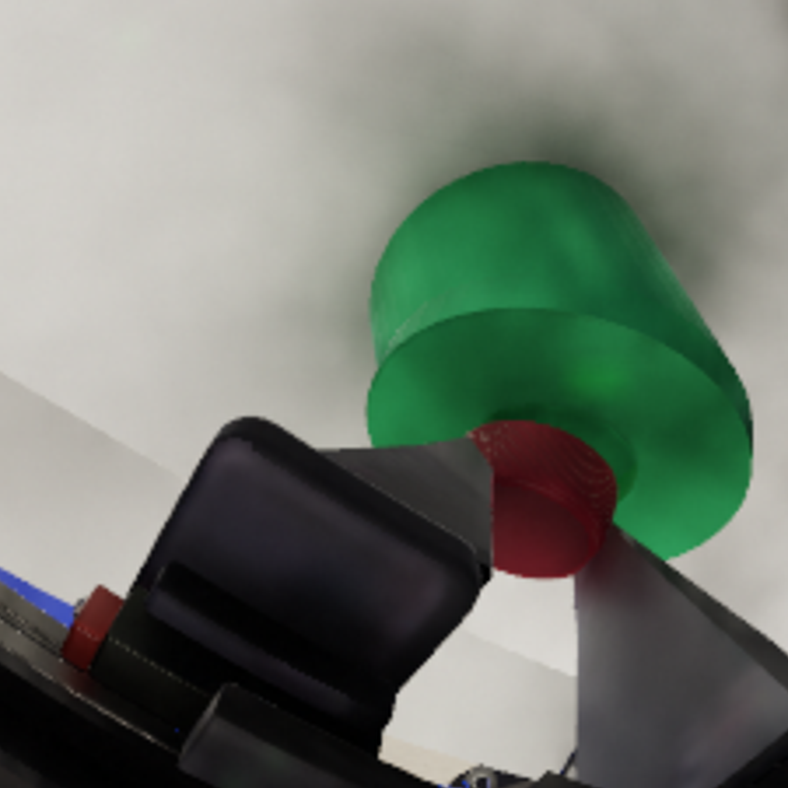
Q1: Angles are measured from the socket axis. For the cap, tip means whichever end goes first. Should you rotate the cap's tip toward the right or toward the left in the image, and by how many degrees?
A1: Toward the left, 3.3°

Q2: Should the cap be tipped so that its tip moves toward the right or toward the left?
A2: Its tip should move toward the left.

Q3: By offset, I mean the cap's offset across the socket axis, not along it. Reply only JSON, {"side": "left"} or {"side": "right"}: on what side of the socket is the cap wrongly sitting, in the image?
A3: {"side": "left"}

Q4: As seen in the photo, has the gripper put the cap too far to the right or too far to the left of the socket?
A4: It has put it too far to the left.

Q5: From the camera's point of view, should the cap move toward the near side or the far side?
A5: Toward the far side.

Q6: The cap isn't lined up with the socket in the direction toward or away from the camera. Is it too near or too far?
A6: Too near
